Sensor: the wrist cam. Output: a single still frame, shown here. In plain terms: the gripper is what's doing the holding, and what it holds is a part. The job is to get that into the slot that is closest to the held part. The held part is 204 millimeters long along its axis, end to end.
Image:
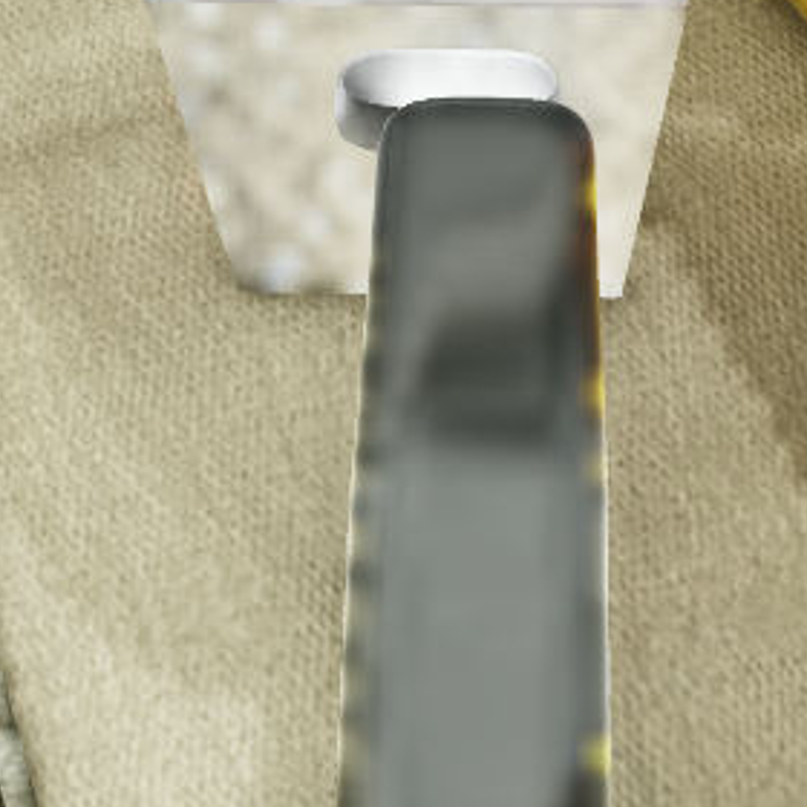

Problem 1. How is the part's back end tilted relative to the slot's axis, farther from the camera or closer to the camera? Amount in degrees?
Farther, 8 deg
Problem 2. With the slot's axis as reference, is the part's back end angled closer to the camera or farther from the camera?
Farther
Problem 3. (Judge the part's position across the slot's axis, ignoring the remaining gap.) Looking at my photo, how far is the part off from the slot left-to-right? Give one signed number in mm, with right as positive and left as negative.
+7.9 mm
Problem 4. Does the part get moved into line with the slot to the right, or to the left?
left
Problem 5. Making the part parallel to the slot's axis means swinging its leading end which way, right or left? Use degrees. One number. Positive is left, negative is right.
0
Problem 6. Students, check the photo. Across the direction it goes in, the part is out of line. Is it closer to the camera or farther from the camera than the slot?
Farther
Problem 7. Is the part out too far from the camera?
Yes
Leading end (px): (487, 127)
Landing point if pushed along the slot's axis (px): (487, 117)
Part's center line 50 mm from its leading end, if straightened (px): (484, 339)
